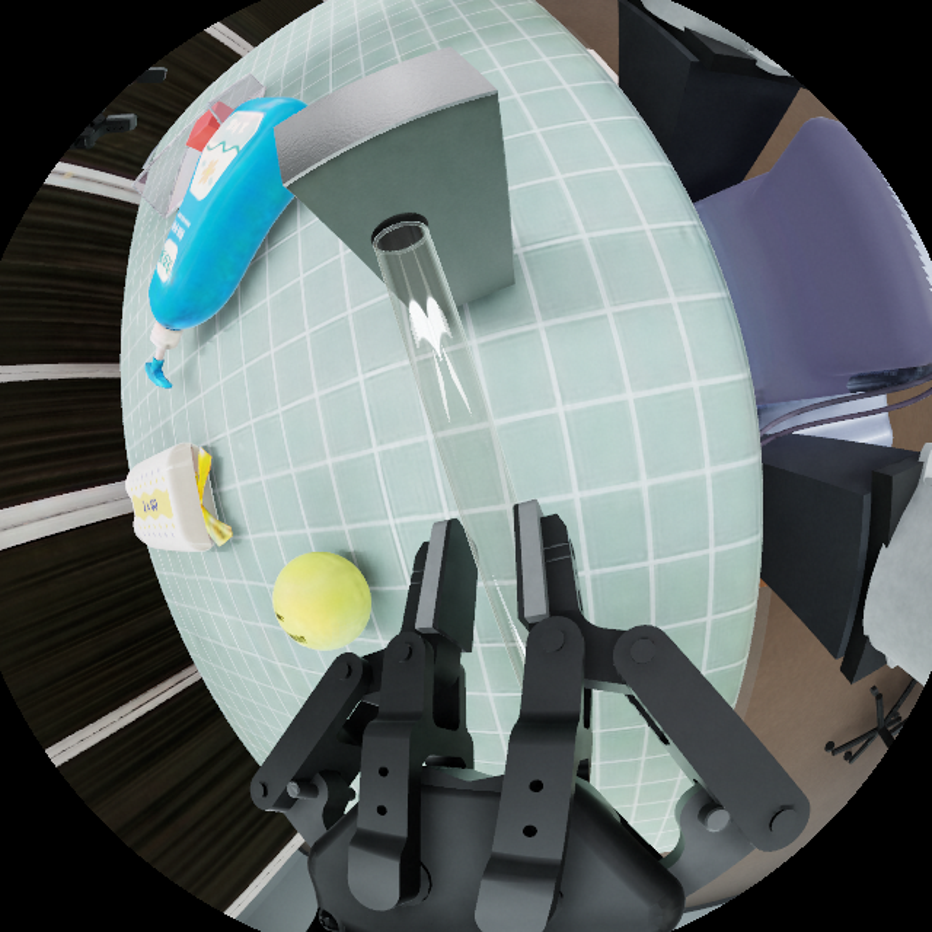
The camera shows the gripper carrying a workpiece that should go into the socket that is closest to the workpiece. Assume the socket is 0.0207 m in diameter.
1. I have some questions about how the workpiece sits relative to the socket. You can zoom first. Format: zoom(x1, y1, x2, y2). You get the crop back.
zoom(260, 120, 560, 420)
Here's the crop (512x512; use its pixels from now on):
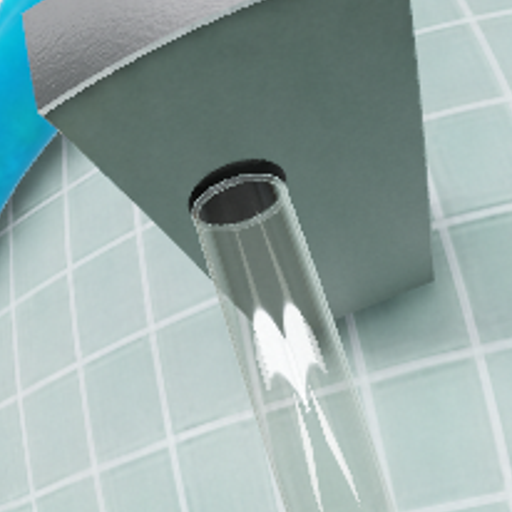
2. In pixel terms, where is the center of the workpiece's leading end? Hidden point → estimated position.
(239, 201)
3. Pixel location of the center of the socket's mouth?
(237, 193)
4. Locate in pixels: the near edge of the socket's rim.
(225, 165)
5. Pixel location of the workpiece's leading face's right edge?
(286, 186)
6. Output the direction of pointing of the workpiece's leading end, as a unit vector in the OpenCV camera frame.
[-0.31, -0.94, -0.12]
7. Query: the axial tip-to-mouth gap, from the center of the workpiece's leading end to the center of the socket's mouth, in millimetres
3 mm
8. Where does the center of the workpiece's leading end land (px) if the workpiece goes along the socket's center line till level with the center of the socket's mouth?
(234, 190)
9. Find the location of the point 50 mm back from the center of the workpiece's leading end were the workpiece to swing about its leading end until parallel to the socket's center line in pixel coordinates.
(327, 419)
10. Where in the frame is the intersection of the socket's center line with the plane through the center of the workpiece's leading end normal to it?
(242, 205)
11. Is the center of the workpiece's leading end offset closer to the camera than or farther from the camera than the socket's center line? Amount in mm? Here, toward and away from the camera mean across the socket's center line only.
Closer, 2 mm
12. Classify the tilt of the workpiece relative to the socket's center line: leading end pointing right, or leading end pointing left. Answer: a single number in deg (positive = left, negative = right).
-3
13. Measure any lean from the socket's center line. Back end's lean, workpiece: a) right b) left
b
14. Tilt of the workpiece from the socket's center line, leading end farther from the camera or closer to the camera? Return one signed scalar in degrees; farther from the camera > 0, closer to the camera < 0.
-5
